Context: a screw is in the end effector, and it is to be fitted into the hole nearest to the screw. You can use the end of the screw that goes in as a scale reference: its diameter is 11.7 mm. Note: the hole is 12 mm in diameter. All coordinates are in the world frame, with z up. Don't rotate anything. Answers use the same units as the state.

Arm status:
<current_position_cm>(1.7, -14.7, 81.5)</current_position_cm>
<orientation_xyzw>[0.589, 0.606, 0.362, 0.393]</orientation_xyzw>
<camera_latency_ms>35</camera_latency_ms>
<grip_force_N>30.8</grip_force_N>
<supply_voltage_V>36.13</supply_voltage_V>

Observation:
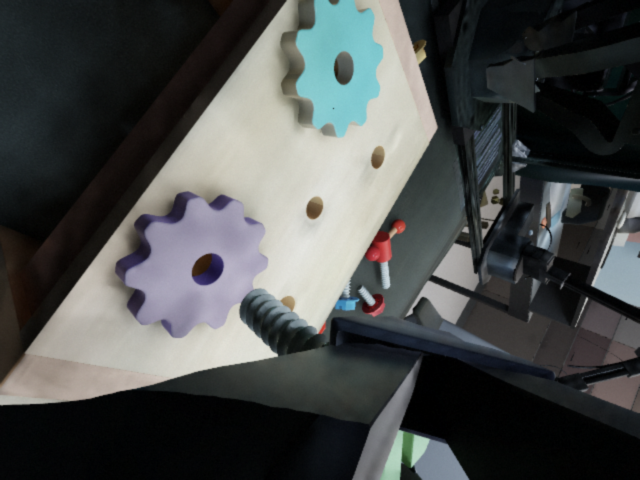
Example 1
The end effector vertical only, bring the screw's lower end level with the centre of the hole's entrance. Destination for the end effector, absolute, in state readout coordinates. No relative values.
(1.7, -14.7, 79.1)
